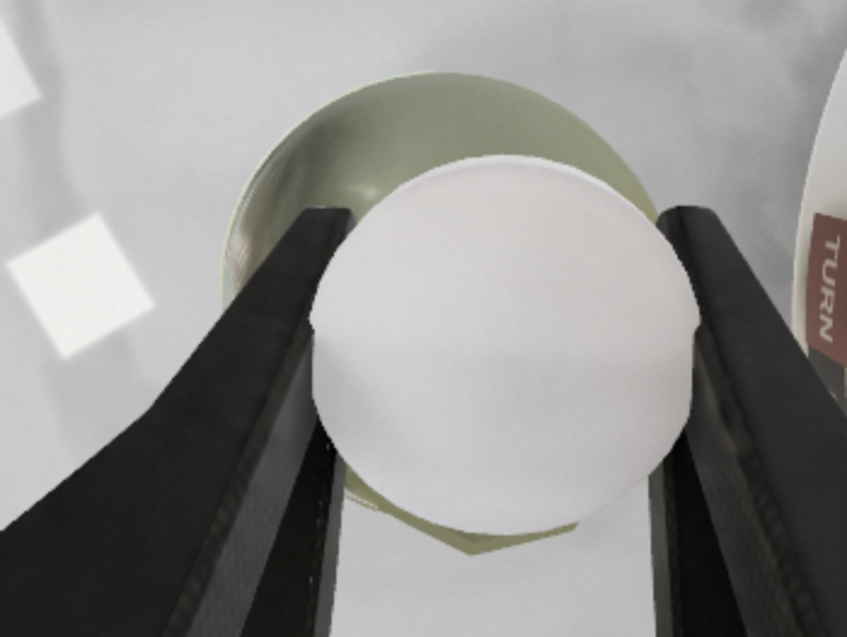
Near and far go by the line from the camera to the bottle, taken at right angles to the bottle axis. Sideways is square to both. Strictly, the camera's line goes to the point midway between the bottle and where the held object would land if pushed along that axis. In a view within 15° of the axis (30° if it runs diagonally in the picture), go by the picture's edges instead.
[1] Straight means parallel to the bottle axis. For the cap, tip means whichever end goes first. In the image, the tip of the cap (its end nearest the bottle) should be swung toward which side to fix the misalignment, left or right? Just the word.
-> left
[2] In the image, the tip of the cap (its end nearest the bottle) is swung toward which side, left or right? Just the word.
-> right
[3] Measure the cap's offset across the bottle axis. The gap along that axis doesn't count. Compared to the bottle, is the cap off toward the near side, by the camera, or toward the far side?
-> Toward the near side, 11 mm.
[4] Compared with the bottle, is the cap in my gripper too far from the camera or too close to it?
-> It's too close to the camera.
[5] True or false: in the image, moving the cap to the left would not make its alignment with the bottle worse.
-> True
